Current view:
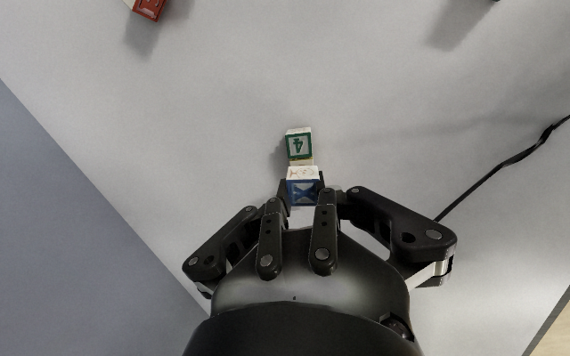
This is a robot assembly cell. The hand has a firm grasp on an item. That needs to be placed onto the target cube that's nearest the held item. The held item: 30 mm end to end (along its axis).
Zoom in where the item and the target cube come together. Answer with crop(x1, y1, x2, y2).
crop(250, 130, 350, 230)
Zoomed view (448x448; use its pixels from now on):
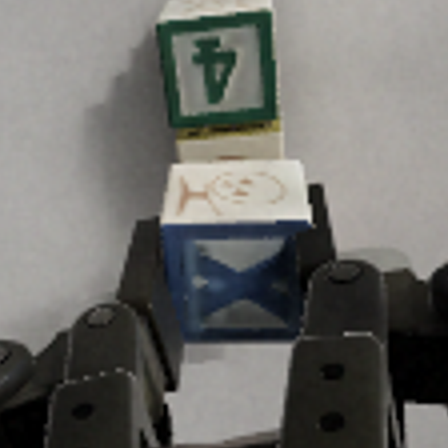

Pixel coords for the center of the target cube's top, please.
(230, 162)

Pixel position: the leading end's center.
(237, 216)

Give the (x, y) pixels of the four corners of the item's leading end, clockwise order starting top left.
(170, 162), (301, 157), (300, 268), (178, 270)

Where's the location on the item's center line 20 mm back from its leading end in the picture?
(236, 259)

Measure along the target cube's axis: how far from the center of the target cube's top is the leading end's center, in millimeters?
Hard to tell at this size: probably 30 to 52 mm. A closer look would help.

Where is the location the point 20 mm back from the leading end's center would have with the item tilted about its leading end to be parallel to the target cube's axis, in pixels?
(235, 258)

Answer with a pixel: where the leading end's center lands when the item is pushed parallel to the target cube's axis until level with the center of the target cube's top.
(239, 162)

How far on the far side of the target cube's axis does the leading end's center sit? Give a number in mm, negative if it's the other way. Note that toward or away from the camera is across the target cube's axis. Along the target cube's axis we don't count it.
0.1

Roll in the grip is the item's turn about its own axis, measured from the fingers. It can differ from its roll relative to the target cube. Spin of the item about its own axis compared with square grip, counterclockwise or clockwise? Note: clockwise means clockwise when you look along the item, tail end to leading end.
clockwise

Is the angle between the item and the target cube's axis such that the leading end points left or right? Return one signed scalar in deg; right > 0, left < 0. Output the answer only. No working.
-1

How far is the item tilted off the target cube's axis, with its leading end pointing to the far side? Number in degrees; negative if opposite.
-1

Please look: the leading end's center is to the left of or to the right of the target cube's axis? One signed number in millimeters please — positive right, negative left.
2.4

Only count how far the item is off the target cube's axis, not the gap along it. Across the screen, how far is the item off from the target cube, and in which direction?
2.4 mm to the right

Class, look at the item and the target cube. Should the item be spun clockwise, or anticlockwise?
anticlockwise

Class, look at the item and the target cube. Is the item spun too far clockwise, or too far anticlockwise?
clockwise
